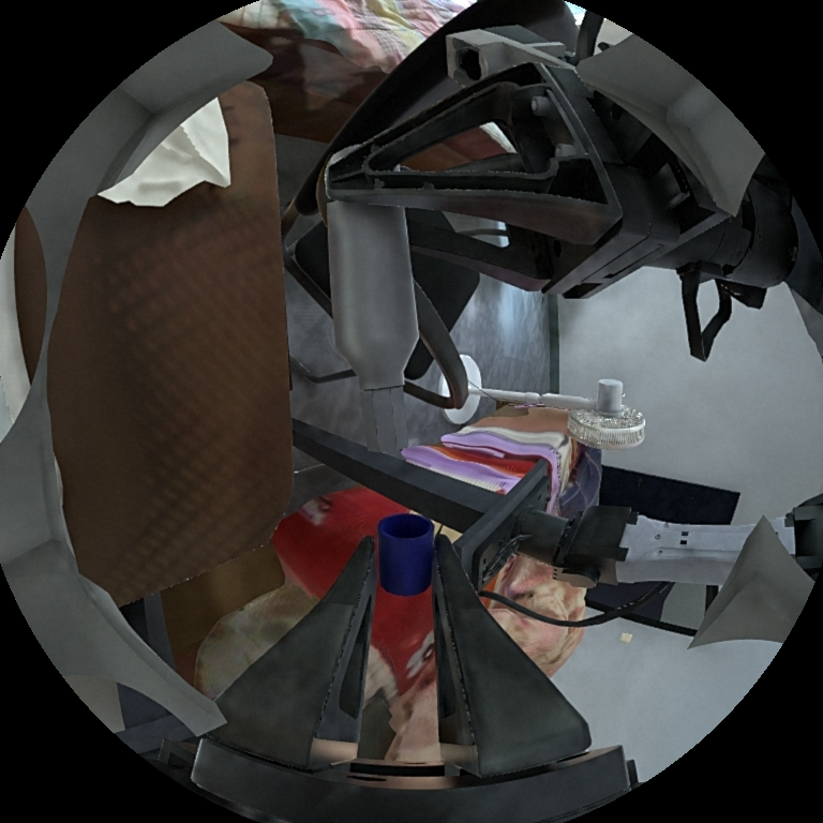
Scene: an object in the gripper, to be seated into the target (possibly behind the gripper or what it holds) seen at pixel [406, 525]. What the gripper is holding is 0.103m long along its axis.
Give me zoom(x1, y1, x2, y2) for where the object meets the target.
zoom(230, 250, 540, 560)
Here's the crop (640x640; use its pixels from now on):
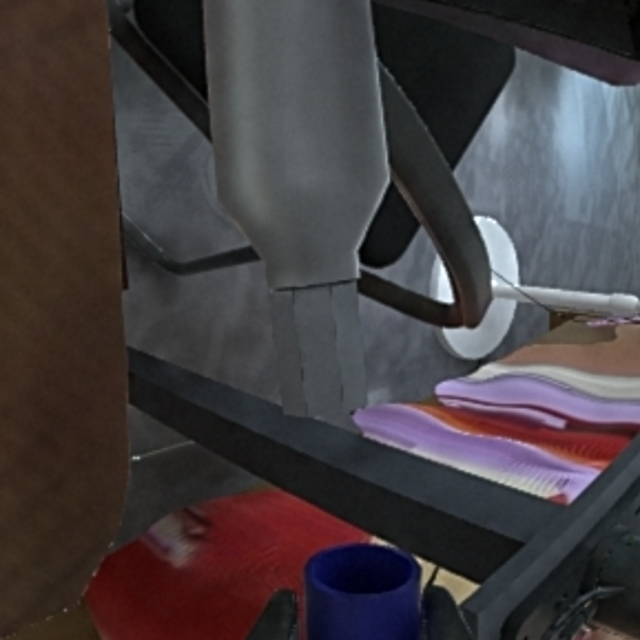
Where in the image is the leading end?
[325, 405]
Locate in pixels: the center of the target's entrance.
[363, 569]
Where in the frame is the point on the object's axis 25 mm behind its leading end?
[307, 241]
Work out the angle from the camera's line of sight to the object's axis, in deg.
77
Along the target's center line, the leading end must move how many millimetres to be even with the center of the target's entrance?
23.5 mm
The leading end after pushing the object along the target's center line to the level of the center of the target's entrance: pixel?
[326, 544]
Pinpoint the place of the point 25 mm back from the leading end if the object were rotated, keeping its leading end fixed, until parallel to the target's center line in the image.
[327, 240]
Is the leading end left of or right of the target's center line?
left
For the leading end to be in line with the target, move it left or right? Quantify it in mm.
5.8 mm right
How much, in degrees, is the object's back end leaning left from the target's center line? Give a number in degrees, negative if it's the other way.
7
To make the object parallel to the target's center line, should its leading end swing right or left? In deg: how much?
7 deg left
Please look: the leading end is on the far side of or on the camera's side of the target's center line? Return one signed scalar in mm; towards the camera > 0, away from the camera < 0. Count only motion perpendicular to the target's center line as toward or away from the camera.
-8.4
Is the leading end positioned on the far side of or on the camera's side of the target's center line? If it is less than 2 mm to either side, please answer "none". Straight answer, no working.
far side
